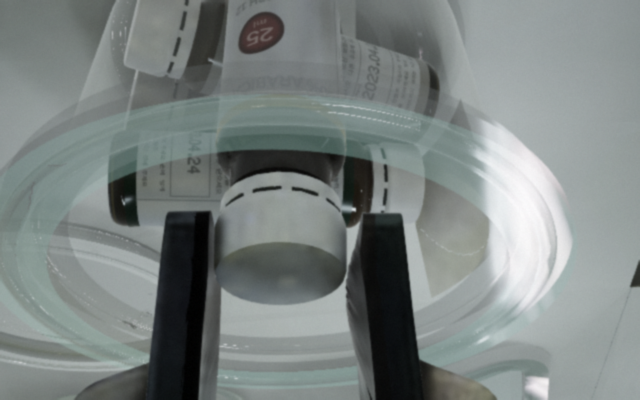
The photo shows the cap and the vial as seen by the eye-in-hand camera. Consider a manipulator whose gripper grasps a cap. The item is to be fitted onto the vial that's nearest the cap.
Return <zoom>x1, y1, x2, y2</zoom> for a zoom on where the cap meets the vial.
<zoom>180, 110, 370, 300</zoom>
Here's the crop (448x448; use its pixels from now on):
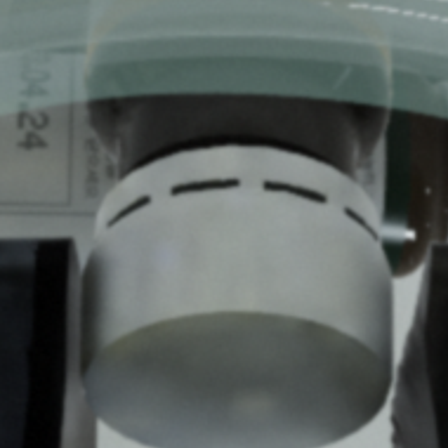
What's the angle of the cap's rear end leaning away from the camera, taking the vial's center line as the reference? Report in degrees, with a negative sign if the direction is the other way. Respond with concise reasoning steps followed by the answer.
If it were straight, the cap would be seen about 56° from end-on
It's seen about 55° from end-on
Its rear end leans 56 - 55 = 1° toward the camera, so its leading end points away from the camera
=> -1
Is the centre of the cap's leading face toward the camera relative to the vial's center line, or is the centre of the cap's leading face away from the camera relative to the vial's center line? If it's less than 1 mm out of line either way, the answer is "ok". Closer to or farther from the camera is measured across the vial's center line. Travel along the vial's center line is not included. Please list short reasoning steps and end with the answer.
Leading end at [238, 230], vial at [236, 209]
Gap along the axis ≈ 3.0 mm
Pushed straight on, it lands at [238, 196]
Its miss has a component of 12.6 px toward the camera
Scale that way ≈ 7.73 px/mm
Offset = 12.6 / 7.73 = 1.6 mm
=> toward
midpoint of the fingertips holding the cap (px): [237, 298]
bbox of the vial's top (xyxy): [114, 136, 356, 274]
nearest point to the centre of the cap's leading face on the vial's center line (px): [236, 243]
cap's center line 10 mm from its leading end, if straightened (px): [236, 350]
